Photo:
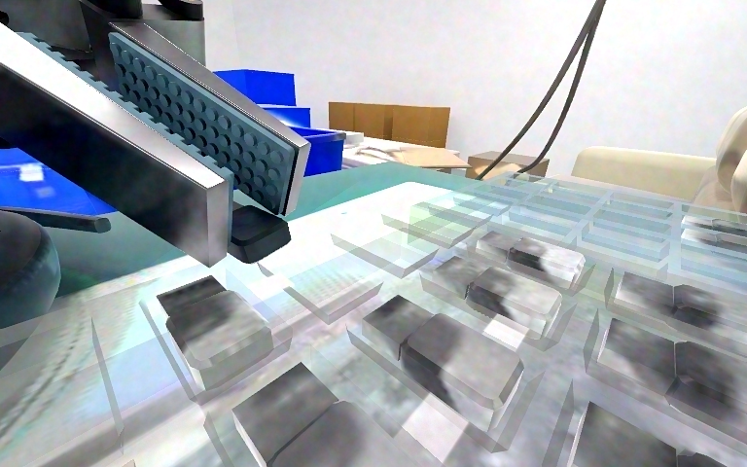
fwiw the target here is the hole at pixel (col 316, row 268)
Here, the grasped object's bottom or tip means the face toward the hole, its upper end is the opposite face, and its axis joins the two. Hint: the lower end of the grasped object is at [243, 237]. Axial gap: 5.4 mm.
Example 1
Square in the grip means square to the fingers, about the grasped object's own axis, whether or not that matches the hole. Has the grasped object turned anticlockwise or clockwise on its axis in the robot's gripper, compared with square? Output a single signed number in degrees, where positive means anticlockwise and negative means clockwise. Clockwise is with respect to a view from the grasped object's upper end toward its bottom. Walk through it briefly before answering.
Across its bottom, its midline runs from [219, 249] to [265, 226]
Square in the fingers, that would run from [222, 251] to [261, 225]
So it's rolled about 11° clockwise
So: -11
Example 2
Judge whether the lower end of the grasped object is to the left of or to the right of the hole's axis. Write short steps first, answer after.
Bottom at [243, 237], hole at [316, 268]
Gap along the axis ≈ 5.4 mm
Pushed straight in, it lands at [246, 254]
Its miss has a component of 67.8 px to the left
Scale that way ≈ 3.69 px/mm
Offset = 67.8 / 3.69 = 18.4 mm
So: Left
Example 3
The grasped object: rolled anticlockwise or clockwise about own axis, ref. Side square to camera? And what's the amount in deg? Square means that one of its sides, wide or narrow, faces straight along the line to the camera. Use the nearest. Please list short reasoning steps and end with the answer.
Across its bottom, its midline runs from [219, 249] to [265, 226]
Square to the camera, that would run from [216, 245] to [269, 230]
So it's rolled about 23° anticlockwise
So: Anticlockwise, 23 degrees
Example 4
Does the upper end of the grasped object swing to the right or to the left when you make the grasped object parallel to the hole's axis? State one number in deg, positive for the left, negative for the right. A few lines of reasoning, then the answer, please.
Bottom at [243, 237]
10 mm back along its center line: [233, 206]
If it were straight, that would be at [238, 204]
The difference has a component of 4.7 px to the left
At about 4.04 px/mm, that's 4.7 / 4.04 = 1.2 mm
Its upper end leans asin(1.2 / 10) = 7° that way, so its bottom points to the right
So: -7
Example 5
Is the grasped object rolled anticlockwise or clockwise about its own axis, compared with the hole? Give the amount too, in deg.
Anticlockwise, 5 degrees
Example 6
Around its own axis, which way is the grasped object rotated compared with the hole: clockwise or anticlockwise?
Anticlockwise
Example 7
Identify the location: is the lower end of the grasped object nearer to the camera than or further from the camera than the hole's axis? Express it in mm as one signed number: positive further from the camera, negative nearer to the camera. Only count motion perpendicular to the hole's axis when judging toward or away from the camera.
13.3
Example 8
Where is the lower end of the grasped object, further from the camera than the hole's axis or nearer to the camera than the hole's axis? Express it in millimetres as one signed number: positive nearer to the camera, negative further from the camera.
-13.3
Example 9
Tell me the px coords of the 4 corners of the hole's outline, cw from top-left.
[252, 257], [308, 237], [386, 279], [328, 315]
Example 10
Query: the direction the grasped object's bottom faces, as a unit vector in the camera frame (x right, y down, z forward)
[0.04, 0.84, 0.54]
